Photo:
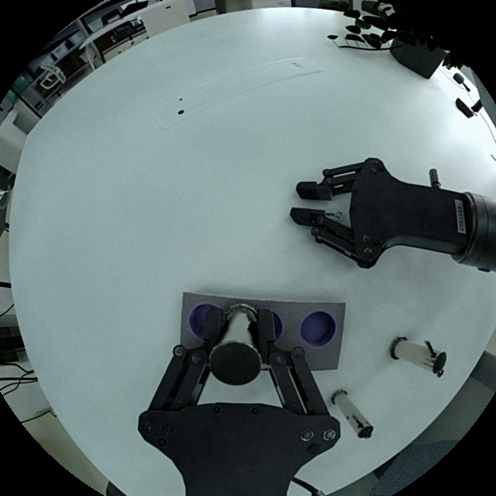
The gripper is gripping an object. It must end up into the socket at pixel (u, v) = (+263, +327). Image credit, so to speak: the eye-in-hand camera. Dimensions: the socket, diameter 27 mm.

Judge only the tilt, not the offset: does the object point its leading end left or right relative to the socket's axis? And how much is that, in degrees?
3 deg left
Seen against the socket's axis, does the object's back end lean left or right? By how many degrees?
3 deg right
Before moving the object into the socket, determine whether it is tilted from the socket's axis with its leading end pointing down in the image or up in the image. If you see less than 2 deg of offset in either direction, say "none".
up
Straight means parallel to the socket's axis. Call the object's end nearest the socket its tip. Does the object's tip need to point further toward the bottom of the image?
Yes
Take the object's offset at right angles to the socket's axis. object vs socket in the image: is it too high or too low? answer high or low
high
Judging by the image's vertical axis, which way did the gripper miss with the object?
Up
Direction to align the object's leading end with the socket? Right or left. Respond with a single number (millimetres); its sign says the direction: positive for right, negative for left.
14.7
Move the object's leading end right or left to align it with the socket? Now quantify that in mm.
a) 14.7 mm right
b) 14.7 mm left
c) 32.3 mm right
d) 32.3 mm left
a
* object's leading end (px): [241, 321]
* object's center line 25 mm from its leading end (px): [239, 333]
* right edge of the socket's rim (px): [282, 327]
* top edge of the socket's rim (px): [263, 309]
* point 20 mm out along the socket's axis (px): [263, 334]
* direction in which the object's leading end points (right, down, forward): [0.01, 0.12, 0.99]
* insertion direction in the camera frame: [0.05, 0.19, 0.98]
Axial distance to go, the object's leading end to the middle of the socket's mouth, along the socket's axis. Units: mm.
Unclear from nearly end-on: roughly 3 to 18 mm. A look from the side would settle it.
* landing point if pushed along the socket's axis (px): [242, 320]
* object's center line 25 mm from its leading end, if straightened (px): [237, 329]
